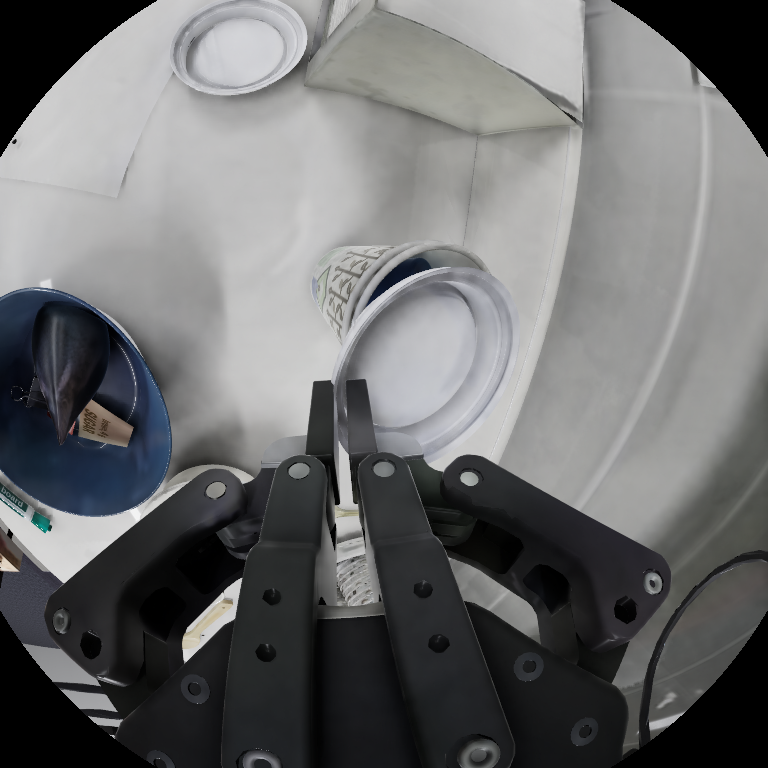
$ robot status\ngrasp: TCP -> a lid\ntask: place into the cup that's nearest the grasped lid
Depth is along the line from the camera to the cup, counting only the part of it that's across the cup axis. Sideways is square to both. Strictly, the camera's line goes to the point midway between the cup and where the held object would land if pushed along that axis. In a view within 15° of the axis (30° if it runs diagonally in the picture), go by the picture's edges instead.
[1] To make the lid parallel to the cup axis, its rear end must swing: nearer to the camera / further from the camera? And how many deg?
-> nearer, 1°

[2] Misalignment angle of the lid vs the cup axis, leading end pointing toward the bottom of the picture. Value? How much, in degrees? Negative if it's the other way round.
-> 0

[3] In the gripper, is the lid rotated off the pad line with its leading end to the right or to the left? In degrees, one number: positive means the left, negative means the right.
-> 21

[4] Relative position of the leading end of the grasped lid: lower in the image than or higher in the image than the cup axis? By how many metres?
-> lower, 0.0157 m

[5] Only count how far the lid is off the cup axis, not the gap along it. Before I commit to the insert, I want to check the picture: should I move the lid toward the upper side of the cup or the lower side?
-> Move it toward the upper side in the picture.

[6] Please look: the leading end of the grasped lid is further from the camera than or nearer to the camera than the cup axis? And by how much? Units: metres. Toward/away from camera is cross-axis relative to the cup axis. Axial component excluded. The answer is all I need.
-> nearer, 0.0125 m

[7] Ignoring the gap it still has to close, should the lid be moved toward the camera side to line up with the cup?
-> No
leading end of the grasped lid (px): (415,360)
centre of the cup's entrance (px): (436,334)
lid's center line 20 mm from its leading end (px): (442,383)
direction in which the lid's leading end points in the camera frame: [-0.47, -0.49, 0.73]
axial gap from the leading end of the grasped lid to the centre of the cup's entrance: 0.0115 m
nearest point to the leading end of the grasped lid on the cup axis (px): (451,343)
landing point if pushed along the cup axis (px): (401,350)
